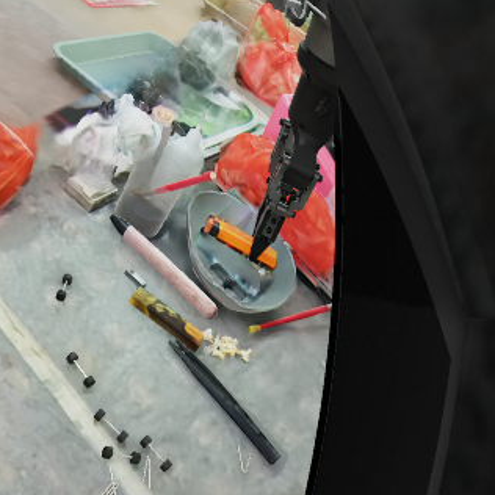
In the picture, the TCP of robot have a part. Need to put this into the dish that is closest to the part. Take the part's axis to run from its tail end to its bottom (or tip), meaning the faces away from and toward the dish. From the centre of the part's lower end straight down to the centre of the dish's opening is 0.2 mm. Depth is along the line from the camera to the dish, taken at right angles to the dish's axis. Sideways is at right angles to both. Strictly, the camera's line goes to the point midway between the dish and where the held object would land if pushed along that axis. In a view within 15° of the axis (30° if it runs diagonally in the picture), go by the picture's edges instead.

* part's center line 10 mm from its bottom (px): [244, 238]
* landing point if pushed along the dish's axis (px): [239, 246]
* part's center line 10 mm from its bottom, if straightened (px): [244, 238]
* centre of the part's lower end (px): [239, 246]

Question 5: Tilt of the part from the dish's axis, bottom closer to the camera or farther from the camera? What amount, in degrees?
0 degrees
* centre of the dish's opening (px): [240, 247]

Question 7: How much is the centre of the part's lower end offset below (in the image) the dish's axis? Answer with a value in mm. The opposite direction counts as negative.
-1.2

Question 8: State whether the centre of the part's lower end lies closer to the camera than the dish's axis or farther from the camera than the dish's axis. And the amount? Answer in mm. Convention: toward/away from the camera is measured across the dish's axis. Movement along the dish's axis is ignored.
Unclear from this view: somewhere between 11.0 mm closer and 2.0 mm farther. A closer look or another angle would help.
